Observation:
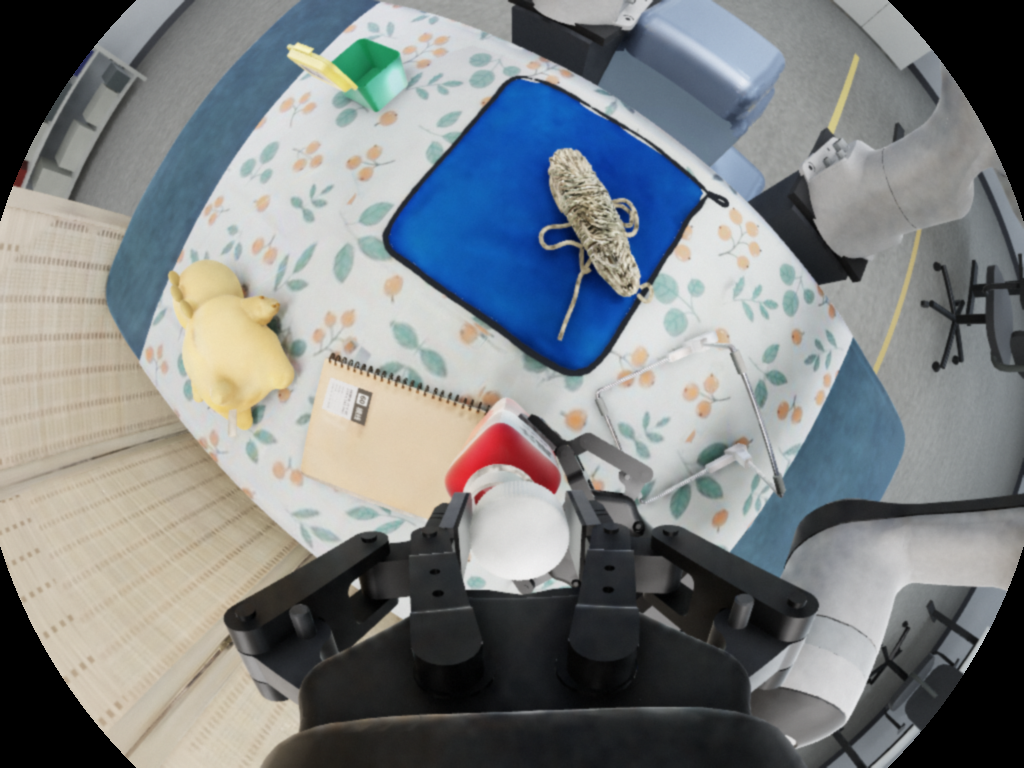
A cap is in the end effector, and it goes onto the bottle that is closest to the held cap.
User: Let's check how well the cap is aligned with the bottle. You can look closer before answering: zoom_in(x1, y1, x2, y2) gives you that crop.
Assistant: zoom_in(420, 420, 600, 600)
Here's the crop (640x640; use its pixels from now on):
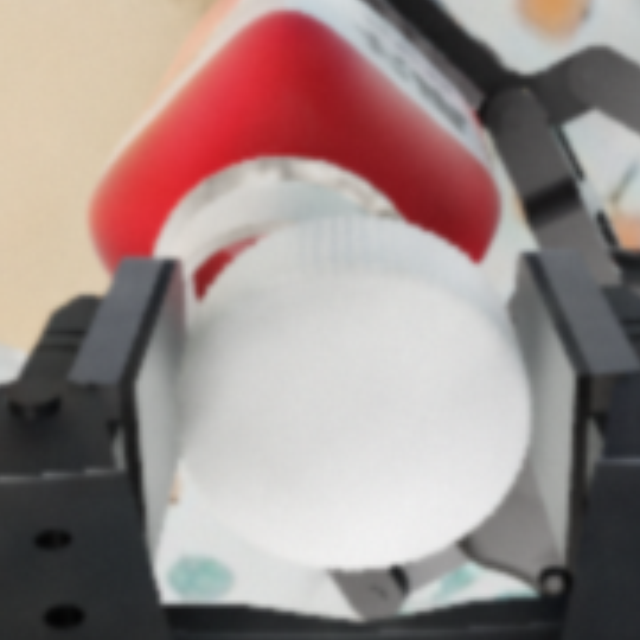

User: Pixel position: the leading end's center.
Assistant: (351, 367)

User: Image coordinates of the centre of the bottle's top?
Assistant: (280, 333)

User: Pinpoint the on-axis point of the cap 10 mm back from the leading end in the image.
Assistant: (352, 404)

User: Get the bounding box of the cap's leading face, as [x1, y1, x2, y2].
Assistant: [186, 213, 517, 505]

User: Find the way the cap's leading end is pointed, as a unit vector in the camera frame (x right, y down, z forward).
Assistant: [0.01, -0.07, 1.00]

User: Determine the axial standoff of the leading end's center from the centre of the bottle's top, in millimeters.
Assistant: 18

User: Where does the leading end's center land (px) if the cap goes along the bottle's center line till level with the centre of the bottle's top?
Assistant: (350, 311)

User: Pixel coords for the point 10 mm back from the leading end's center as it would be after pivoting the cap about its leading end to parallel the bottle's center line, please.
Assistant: (352, 404)

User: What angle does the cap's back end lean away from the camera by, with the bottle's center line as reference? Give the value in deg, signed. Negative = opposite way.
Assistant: 0

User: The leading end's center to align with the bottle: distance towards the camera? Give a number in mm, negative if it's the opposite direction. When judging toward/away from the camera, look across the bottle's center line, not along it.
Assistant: -4

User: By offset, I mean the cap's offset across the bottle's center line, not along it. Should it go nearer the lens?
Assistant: No
